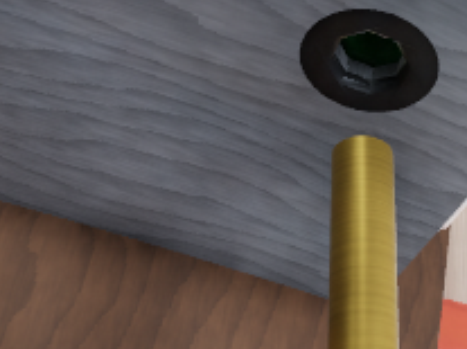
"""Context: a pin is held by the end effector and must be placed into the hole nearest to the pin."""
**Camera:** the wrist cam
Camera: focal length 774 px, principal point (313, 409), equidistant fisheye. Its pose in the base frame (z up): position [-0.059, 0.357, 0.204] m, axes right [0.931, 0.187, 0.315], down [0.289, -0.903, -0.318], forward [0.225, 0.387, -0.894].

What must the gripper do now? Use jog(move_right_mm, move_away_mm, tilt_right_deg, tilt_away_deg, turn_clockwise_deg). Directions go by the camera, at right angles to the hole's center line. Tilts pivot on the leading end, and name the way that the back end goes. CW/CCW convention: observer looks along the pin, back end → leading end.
jog(-1.6, -8.2, -10, -2, 0)
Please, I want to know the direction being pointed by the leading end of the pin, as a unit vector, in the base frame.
[-0.17, 0.99, 0.01]
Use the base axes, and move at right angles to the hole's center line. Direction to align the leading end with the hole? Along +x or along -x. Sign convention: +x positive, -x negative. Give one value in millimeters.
-3.4
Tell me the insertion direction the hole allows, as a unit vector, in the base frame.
[0.00, 1.00, 0.01]
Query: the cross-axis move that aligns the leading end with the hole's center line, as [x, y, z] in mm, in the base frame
[-3.4, -0.1, 7.6]
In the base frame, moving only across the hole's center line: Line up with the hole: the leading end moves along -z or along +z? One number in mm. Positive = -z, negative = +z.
-7.6
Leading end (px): (362, 152)
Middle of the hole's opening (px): (369, 62)
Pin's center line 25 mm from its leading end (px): (363, 323)
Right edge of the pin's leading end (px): (392, 154)
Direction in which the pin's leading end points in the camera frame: [0.03, -0.94, 0.34]
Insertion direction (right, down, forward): [0.19, -0.91, 0.38]
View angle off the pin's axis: 51°
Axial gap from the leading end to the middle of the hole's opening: 8.4 mm
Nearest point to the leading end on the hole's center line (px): (359, 106)
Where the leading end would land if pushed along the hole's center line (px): (371, 108)
